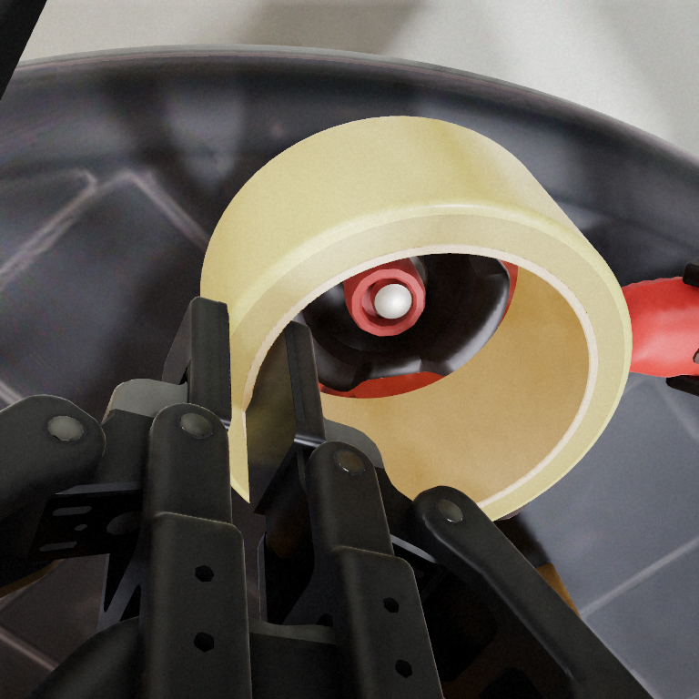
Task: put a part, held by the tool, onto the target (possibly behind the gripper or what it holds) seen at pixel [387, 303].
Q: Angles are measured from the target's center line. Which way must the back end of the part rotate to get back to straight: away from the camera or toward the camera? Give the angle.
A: Toward the camera, 10°
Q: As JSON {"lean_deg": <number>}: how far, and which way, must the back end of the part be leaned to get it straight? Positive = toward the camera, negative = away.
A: {"lean_deg": 10}
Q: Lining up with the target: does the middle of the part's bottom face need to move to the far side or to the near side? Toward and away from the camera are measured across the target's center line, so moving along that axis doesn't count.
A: far side
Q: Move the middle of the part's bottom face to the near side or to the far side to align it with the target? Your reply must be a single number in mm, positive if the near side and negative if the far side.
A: -10.2
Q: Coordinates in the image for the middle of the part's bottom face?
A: (382, 290)
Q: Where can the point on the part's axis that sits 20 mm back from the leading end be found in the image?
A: (397, 331)
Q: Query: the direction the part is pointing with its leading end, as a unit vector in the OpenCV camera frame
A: [-0.15, -0.59, 0.80]
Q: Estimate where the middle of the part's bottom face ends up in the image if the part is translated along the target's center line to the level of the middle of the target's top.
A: (376, 273)
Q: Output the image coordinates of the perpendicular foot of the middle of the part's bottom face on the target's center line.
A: (394, 321)
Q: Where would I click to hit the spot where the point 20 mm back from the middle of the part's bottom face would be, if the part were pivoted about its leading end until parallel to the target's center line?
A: (393, 320)
